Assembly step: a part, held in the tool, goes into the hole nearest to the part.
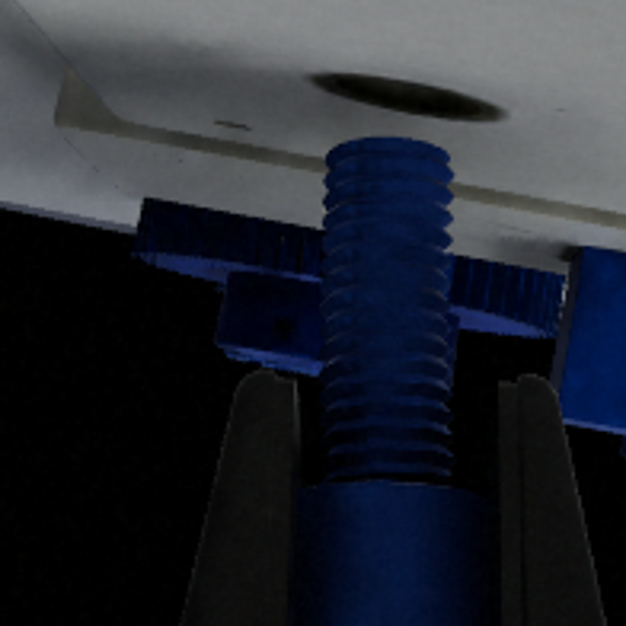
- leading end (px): [389, 156]
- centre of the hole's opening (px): [408, 97]
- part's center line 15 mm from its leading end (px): [390, 407]
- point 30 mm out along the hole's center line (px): [316, 601]
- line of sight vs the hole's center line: 81°
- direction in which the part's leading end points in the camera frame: [0.00, -0.88, 0.47]
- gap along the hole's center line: 4.1 mm
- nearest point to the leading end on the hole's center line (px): [396, 162]
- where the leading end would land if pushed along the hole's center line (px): [401, 90]

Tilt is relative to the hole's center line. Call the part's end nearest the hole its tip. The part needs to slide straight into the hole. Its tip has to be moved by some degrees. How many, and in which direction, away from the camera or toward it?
11 degrees, toward the camera.

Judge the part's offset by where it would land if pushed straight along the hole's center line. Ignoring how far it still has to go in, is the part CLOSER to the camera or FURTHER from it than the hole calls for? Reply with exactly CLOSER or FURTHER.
CLOSER

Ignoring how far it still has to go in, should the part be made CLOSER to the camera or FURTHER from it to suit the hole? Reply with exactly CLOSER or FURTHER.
FURTHER

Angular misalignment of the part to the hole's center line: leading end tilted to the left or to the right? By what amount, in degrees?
10° left

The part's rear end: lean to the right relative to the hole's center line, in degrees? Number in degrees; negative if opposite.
10
